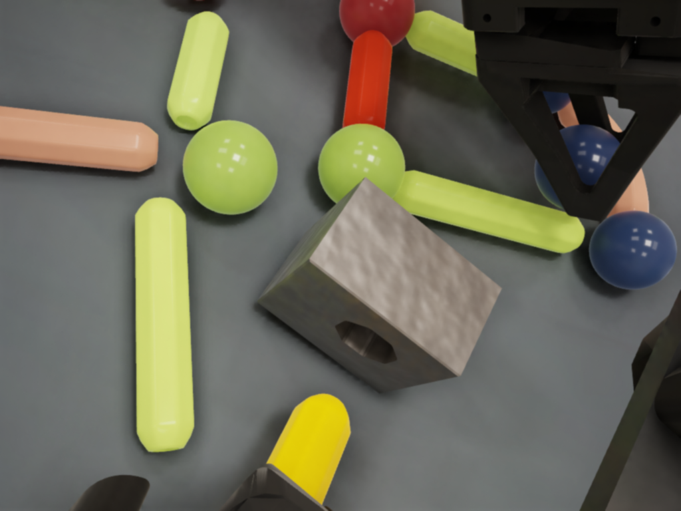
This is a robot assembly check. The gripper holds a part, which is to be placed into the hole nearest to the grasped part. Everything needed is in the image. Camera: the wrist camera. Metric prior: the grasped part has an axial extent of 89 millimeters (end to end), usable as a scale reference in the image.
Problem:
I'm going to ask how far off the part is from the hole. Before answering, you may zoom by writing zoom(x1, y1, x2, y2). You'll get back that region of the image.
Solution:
zoom(240, 270, 480, 510)
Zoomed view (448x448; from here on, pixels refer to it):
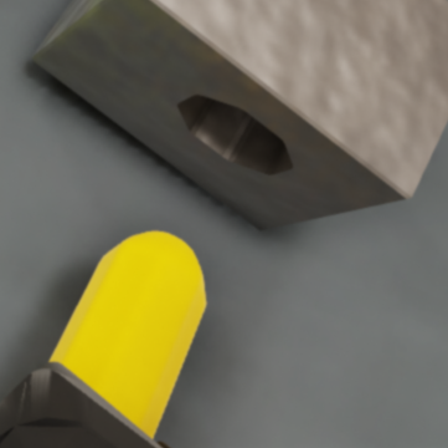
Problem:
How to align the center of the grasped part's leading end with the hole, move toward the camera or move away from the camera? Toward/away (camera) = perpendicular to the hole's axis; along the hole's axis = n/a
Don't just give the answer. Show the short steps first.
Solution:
Leading end at (166, 253), hole at (234, 135)
Gap along the axis ≈ 23.9 mm
Pushed straight in, it lands at (232, 139)
Its miss has a component of 4.2 px away from the camera
Scale that way ≈ 2.16 px/mm
Offset = 4.2 / 2.16 = 1.9 mm
Final answer: Toward
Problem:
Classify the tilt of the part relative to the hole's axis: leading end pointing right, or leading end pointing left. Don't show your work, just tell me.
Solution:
Left
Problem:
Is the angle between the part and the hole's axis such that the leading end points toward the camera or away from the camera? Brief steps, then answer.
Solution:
If it were straight, the part would be seen about 74° from end-on
It's seen about 54° from end-on
Its tail end leans 74 - 54 = 20° toward the camera, so its leading end points away from the camera
Final answer: Away
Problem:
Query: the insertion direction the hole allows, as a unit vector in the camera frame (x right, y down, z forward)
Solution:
[0.48, -0.74, 0.47]
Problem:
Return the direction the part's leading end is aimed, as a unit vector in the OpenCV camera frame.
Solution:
[0.33, -0.57, 0.76]
